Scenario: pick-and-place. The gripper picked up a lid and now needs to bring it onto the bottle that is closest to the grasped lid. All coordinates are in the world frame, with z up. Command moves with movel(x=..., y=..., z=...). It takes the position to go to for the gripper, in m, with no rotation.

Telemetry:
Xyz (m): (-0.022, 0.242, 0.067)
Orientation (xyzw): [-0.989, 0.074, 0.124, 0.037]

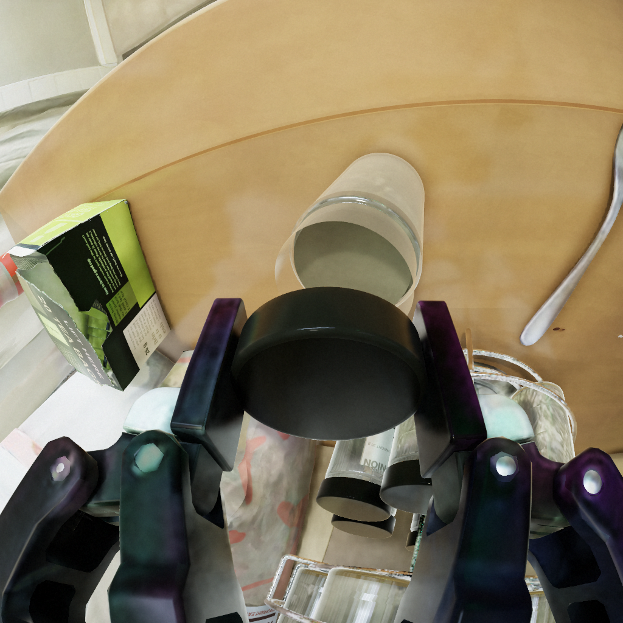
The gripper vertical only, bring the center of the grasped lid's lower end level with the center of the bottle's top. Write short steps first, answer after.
Now at (-0.022, 0.242, 0.067)
Move by (0.000, 0.000, -0.030)
x: -0.022 + 0.000 = -0.022
y: 0.242 + 0.000 = 0.242
z: 0.067 - 0.030 = 0.037
Answer: movel(x=-0.022, y=0.242, z=0.037)

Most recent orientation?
[-0.989, 0.074, 0.124, 0.037]
